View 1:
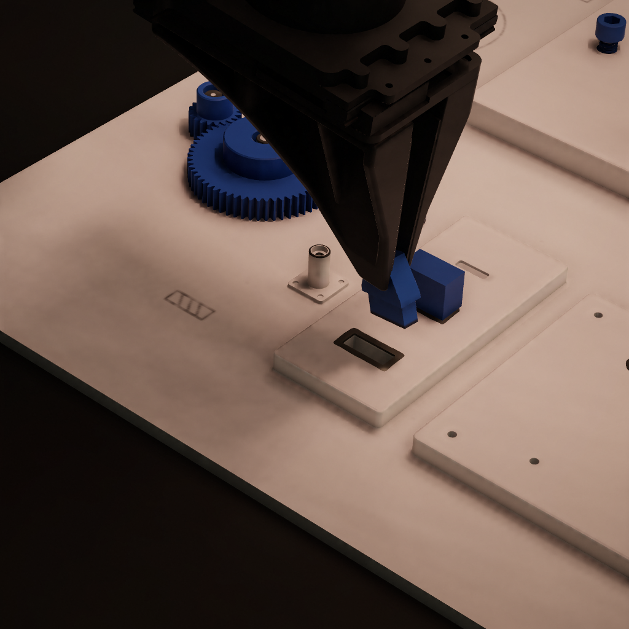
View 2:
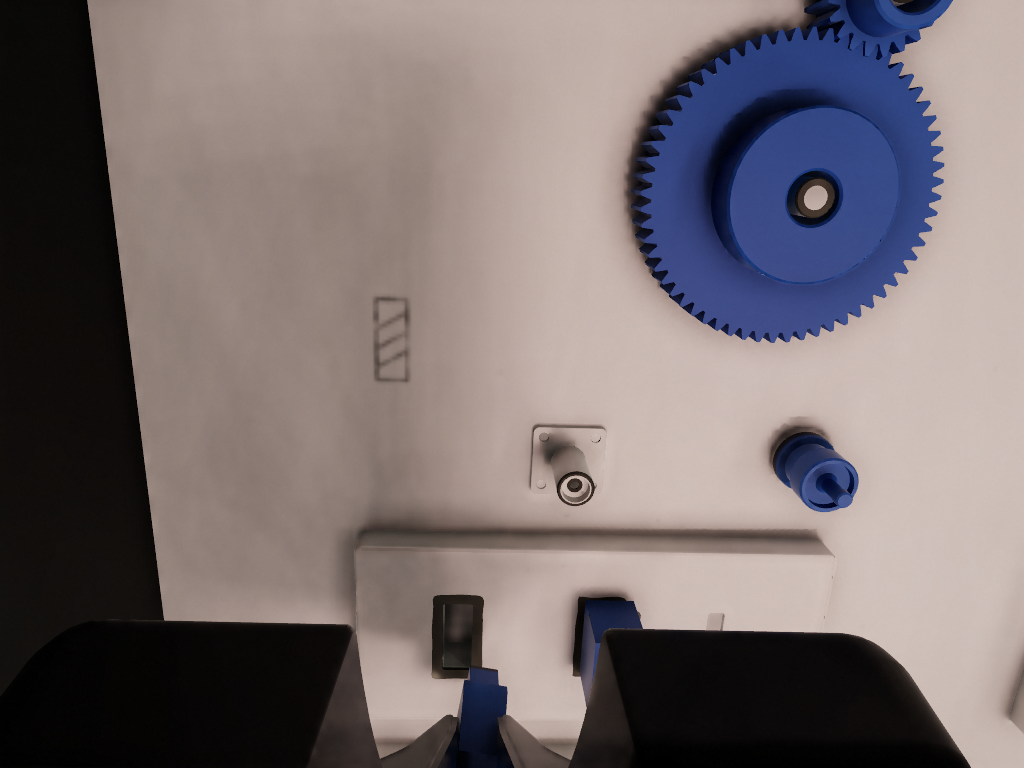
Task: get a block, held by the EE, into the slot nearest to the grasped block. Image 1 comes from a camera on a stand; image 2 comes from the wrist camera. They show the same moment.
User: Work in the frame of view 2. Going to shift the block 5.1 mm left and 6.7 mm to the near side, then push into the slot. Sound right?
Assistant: Not yet. Swing the block's rear end 13 degrees to the far side, pivoting on its leading end. Twist it 9 degrees counterclockwise, as seen from its rear end. Then make that move, and push it straight in.
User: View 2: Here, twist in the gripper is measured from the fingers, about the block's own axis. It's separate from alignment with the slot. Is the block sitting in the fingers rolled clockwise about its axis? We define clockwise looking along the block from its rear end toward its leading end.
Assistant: Yes
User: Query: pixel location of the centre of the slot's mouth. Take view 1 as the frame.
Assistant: (368, 348)
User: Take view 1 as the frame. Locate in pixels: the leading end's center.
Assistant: (394, 317)
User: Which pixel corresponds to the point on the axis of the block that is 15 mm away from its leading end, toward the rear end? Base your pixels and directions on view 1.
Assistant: (389, 281)
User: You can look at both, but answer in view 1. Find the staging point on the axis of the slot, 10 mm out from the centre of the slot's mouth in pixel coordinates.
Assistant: (369, 327)
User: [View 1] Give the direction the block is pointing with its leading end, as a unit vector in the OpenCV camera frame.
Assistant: [0.14, 0.86, 0.50]
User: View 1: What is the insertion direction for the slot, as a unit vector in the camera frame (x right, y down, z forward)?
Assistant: [-0.03, 0.79, 0.62]
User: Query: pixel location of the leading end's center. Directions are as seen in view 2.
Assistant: (476, 705)
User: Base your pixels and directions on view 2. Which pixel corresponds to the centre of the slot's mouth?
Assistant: (457, 637)
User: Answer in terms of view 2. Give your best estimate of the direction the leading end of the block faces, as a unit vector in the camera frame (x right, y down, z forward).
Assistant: [-0.04, -0.09, 1.00]
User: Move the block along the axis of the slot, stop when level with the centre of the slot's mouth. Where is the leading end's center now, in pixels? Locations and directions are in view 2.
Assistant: (477, 660)
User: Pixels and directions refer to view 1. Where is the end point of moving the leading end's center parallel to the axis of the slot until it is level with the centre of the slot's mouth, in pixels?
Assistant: (391, 350)
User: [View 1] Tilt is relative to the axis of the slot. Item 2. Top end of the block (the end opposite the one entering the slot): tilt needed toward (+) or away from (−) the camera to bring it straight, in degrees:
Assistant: 7°
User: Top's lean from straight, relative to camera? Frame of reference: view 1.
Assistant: 7° away from the camera.
